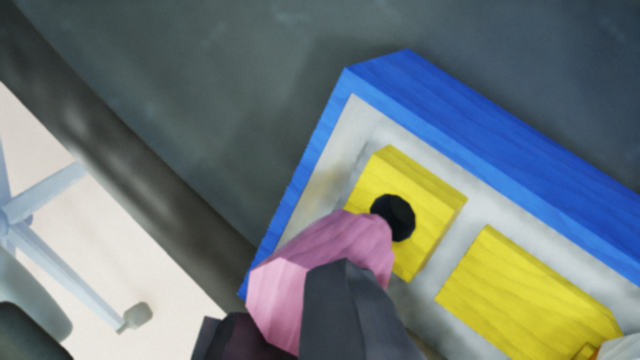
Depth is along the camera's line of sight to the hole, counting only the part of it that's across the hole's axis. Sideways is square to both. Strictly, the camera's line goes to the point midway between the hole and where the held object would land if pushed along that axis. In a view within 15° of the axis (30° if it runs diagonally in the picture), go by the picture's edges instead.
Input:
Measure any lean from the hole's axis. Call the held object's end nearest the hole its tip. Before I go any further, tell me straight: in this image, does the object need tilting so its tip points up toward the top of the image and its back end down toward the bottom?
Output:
No

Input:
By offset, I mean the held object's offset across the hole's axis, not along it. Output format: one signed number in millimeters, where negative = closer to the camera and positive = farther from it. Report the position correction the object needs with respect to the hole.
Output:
5.3

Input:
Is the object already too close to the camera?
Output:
Yes

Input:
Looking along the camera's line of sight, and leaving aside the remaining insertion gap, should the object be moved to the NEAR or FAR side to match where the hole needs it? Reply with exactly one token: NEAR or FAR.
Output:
FAR
